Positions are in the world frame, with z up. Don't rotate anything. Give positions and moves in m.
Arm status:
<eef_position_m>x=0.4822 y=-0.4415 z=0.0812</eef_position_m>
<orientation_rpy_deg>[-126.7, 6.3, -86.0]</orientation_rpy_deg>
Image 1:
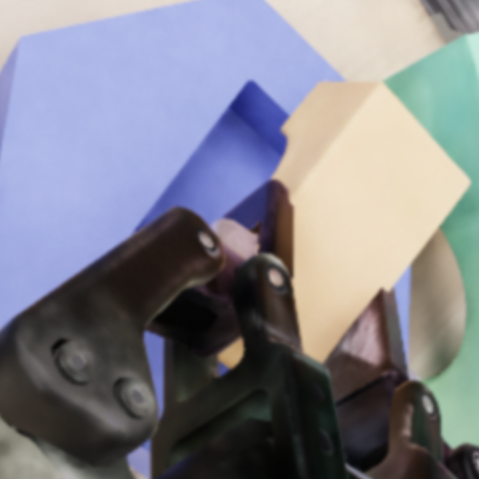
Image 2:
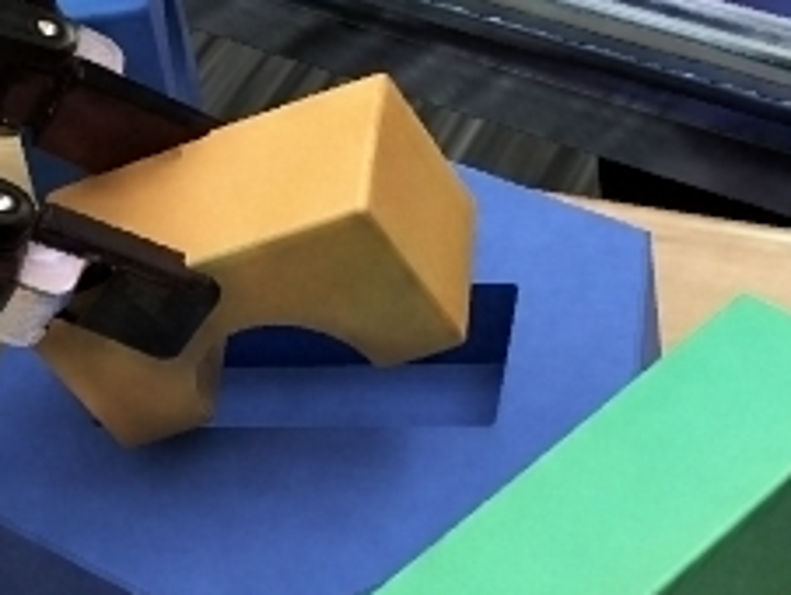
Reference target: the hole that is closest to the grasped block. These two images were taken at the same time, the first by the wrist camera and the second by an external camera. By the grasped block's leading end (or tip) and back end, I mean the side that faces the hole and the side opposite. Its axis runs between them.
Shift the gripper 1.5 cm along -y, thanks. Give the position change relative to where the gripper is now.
x=0.0000 y=-0.0150 z=0.0000
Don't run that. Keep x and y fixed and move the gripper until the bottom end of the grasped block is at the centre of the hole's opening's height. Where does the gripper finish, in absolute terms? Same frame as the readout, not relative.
x=0.4822 y=-0.4415 z=0.0667
